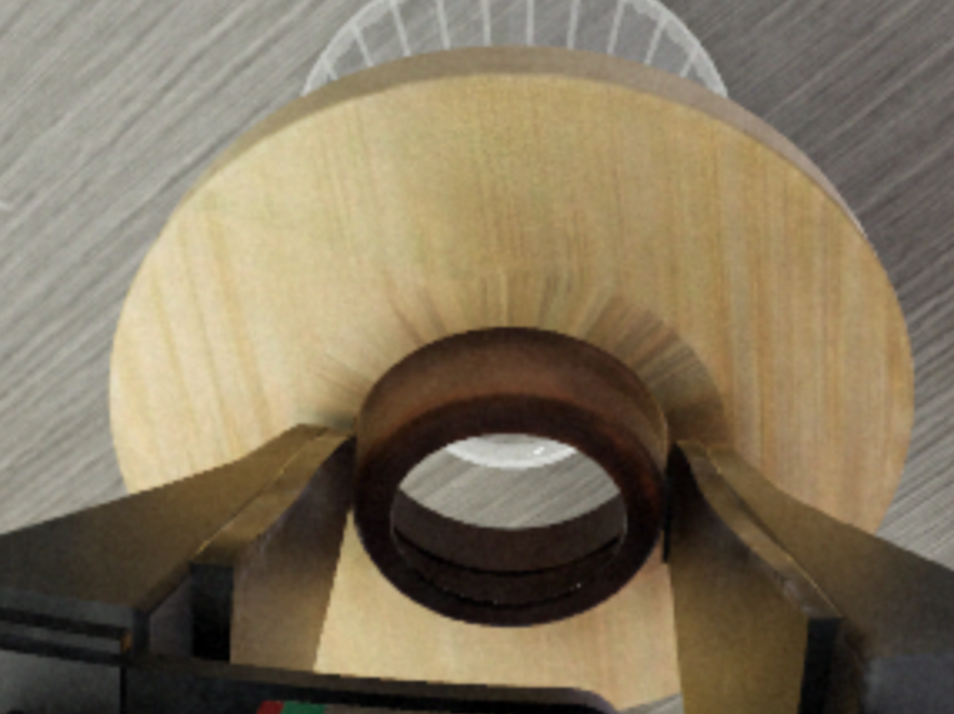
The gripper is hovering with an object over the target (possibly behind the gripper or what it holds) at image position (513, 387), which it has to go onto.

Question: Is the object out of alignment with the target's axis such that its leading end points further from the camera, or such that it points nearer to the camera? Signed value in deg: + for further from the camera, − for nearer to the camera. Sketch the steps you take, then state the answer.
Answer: Leading end at (511, 413)
20 mm back along its center line: (508, 494)
If it were straight, that would be at (510, 495)
The difference has a component of 1.0 px nearer to the camera
At about 5.34 px/mm, that's 1.0 / 5.34 = 0.2 mm
Its rear end leans asin(0.2 / 20) = 1° that way, so its leading end points further from the camera
Answer: +1

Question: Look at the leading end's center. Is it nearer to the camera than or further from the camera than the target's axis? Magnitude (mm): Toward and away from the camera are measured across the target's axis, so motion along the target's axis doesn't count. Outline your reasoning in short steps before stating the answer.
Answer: Leading end at (511, 413), target at (513, 387)
Gap along the axis ≈ 1.6 mm
Pushed straight on, it lands at (511, 408)
Its miss has a component of 20.8 px further from the camera
Scale that way ≈ 5.2 px/mm
Offset = 20.8 / 5.2 = 4.0 mm
Answer: further, 4.0 mm

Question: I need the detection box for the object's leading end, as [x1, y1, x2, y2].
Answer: [131, 43, 892, 674]

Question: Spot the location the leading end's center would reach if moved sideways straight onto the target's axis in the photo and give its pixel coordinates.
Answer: (513, 393)
